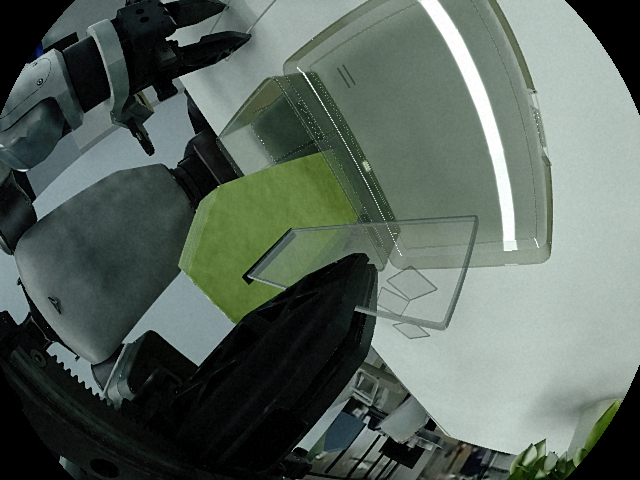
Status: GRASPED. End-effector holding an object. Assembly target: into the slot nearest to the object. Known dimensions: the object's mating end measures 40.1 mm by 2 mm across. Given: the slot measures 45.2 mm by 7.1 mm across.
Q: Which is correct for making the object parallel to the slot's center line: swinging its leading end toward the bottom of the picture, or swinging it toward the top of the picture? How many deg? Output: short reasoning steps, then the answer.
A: Leading end at [270, 252]
50 mm back along its center line: [324, 256]
If it were straight, that would be at [326, 255]
The difference has a component of 0.3 px toward the bottom of the picture
At about 2.36 px/mm, that's 0.3 / 2.36 = 0.1 mm
Its rear end leans asin(0.1 / 50) = 0° that way
Answer: 0°
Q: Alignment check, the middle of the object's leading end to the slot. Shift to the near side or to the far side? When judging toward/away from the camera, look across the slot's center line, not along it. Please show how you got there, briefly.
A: Leading end at [270, 252], slot at [270, 255]
Gap along the axis ≈ 3.0 mm
Pushed straight in, it lands at [268, 252]
Its miss has a component of 2.7 px to the near side
Scale that way ≈ 1.45 px/mm
Offset = 2.7 / 1.45 = 1.9 mm
Answer: far side
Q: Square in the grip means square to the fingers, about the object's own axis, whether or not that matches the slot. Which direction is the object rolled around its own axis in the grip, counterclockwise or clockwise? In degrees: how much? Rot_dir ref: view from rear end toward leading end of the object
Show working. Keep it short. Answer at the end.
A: Across its leading end, its midline runs from [248, 276] to [291, 230]
Square in the fingers, that would run from [247, 275] to [291, 230]
So it's rolled about 1° counterclockwise
Answer: counterclockwise, 1°
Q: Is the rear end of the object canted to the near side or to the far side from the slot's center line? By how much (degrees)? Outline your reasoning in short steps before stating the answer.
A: Leading end at [270, 252]
50 mm back along its center line: [324, 256]
If it were straight, that would be at [326, 255]
The difference has a component of 1.6 px to the near side
At about 1.78 px/mm, that's 1.6 / 1.78 = 0.9 mm
Its rear end leans asin(0.9 / 50) = 1° that way, so its leading end points to the far side
Answer: near side, 1°
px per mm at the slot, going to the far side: 1.4
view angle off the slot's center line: 28°
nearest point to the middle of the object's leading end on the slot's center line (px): [273, 255]
